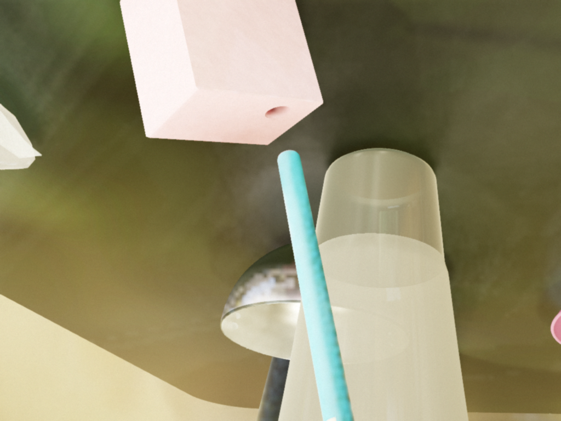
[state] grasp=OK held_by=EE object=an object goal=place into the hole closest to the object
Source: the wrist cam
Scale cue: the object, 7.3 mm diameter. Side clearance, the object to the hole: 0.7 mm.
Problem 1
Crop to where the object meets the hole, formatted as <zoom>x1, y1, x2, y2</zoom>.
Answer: <zoom>180, 50, 380, 250</zoom>
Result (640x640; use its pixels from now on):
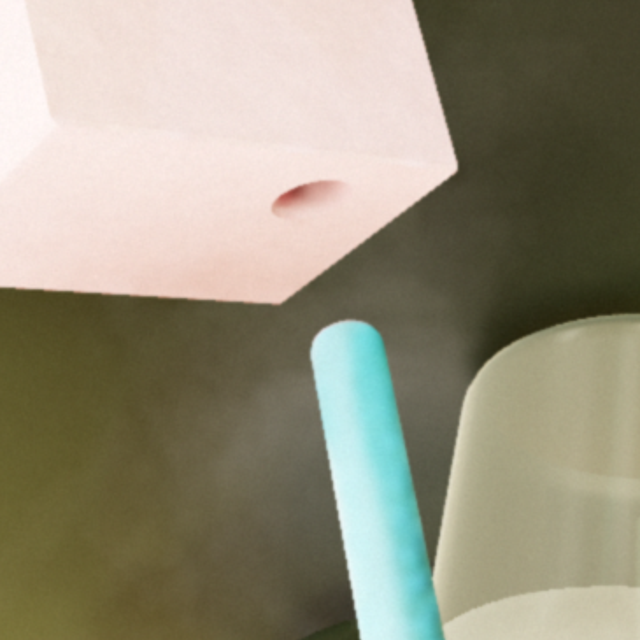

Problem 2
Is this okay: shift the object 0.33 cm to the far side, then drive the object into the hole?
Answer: No. Tilt the object's tail end 3 deg right and 24 deg to the far side, pivoting on its leading end. Then make that move, and slide it straight in.
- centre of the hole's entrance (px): (312, 200)
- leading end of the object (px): (345, 341)
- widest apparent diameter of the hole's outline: 84 px
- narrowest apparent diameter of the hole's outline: 34 px
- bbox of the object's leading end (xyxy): [309, 315, 382, 367]
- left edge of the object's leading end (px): (309, 349)
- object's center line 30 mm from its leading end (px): (390, 576)
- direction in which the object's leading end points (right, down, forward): [-0.13, -0.76, 0.64]
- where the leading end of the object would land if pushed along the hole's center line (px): (306, 187)
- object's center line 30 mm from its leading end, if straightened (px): (419, 628)
